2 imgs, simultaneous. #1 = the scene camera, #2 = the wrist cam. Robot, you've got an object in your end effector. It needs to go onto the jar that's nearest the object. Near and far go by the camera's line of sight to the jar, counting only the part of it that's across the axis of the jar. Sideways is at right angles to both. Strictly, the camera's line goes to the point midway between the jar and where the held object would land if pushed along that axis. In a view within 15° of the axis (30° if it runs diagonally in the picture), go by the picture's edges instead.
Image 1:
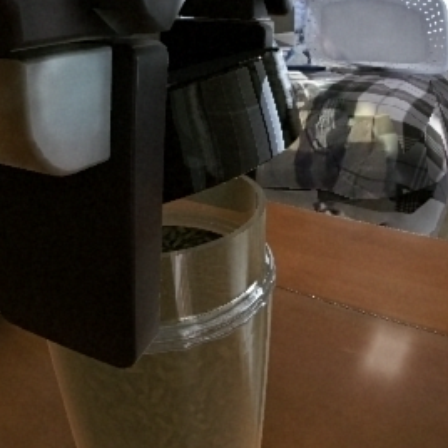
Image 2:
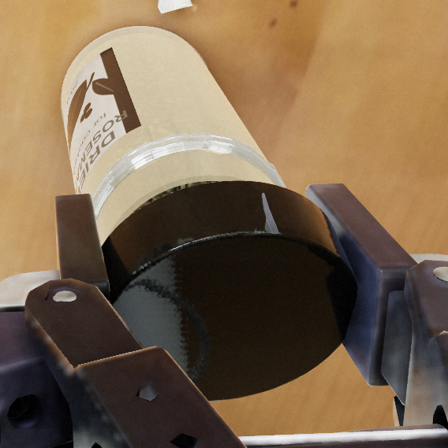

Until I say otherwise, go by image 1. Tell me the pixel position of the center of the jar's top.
(146, 199)
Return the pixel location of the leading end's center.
(162, 162)
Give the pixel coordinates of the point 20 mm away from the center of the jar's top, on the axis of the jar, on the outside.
(136, 80)
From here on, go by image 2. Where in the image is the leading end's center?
(213, 271)
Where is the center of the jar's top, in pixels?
(201, 266)
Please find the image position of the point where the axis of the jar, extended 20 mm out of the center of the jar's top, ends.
(227, 332)
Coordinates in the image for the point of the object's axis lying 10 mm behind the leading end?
(226, 314)
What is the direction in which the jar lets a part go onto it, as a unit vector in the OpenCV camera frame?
[-0.05, -0.40, 0.91]
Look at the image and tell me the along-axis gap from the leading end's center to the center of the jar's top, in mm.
7
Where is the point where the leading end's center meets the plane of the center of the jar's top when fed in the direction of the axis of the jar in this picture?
(204, 250)
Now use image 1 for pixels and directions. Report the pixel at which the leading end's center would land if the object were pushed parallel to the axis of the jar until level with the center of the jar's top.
(165, 203)
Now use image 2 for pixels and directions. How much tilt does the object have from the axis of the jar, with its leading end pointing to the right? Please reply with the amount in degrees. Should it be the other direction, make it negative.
5
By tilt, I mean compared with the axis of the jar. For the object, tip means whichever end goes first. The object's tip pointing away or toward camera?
toward
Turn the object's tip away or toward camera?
away
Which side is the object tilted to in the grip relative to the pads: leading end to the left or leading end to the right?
left
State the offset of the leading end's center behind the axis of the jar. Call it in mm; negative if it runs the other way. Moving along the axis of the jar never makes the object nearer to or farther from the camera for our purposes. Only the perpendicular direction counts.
-3
